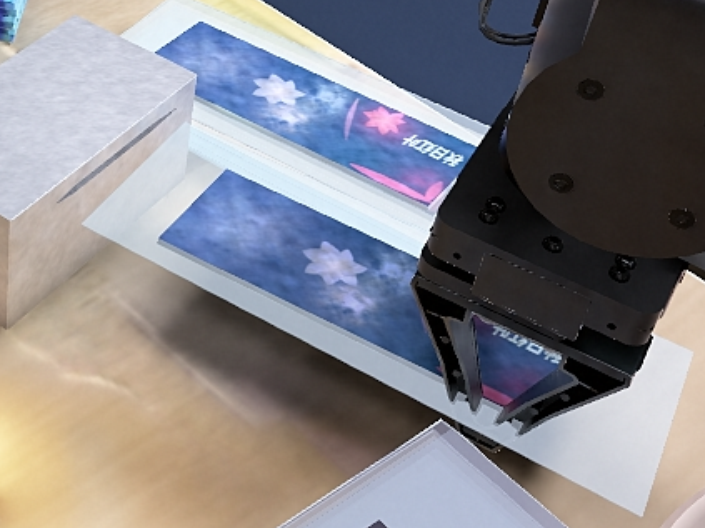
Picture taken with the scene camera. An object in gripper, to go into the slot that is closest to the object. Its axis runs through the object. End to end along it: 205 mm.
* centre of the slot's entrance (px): [119, 153]
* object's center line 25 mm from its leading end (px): [192, 198]
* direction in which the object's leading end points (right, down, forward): [-0.83, -0.39, 0.39]
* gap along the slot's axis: 9.8 mm
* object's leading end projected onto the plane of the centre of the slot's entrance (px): [113, 158]
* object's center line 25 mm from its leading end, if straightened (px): [189, 199]
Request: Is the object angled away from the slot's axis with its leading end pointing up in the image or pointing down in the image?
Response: down
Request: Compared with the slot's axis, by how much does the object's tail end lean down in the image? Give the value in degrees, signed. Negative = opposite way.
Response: -2
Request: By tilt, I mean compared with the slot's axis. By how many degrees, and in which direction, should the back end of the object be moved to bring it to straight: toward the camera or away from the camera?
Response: 5°, toward the camera
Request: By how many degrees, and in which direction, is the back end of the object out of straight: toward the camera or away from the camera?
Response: 5°, away from the camera
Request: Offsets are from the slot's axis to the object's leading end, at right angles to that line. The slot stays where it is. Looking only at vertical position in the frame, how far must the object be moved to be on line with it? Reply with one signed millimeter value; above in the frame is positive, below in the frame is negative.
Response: +2.8 mm
